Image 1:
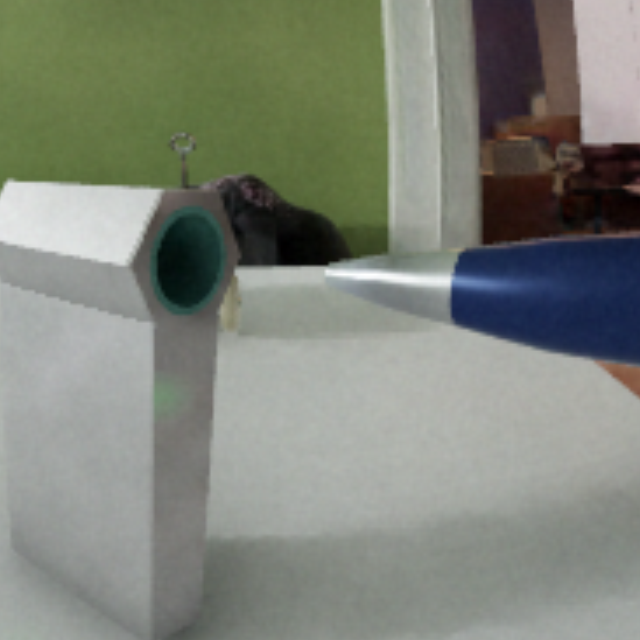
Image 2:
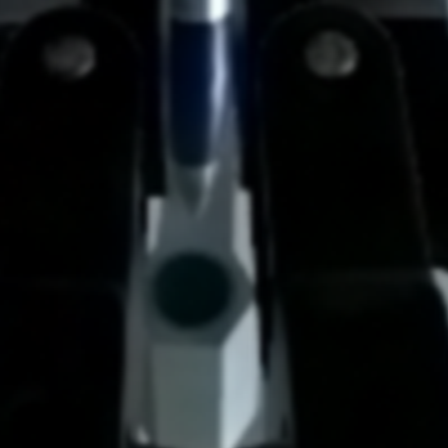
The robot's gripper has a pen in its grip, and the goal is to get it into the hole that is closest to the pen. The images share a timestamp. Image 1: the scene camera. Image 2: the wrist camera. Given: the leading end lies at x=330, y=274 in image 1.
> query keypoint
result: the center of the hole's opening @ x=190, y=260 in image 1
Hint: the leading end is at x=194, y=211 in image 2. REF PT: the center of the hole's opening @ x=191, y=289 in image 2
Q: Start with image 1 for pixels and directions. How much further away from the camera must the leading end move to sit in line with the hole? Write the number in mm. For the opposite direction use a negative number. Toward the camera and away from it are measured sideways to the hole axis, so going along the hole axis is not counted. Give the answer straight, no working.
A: +0.8
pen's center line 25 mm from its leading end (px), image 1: x=566, y=294
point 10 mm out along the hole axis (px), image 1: x=253, y=269
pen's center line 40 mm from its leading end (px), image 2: x=194, y=18
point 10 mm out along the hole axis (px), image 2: x=190, y=251
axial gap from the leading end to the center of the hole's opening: 20.8 mm
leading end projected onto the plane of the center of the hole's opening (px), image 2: x=195, y=293
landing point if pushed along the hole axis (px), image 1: x=186, y=256

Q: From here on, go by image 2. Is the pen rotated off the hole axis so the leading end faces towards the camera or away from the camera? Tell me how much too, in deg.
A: 0°
